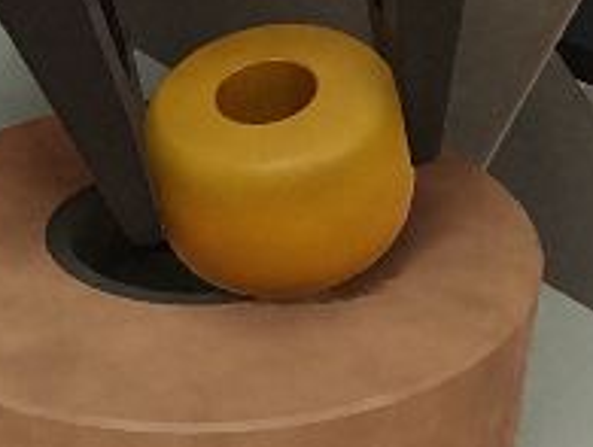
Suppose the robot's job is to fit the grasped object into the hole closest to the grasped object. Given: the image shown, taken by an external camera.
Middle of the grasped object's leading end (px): [290, 223]
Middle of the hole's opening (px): [196, 228]
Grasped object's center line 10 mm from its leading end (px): [277, 154]
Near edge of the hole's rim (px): [191, 293]
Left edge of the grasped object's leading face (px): [177, 237]
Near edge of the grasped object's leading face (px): [297, 304]
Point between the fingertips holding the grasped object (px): [282, 182]
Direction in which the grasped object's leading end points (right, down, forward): [0.19, 0.66, 0.73]
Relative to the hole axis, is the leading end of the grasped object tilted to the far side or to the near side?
Far side
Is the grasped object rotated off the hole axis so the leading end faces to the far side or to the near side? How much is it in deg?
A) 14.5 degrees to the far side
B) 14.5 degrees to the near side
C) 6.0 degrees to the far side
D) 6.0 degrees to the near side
A
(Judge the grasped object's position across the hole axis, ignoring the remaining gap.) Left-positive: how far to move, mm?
10.8 mm
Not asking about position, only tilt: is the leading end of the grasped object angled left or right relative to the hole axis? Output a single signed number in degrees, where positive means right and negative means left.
9.9
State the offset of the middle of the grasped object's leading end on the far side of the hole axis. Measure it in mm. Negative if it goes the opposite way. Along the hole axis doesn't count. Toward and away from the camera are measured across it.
-5.1
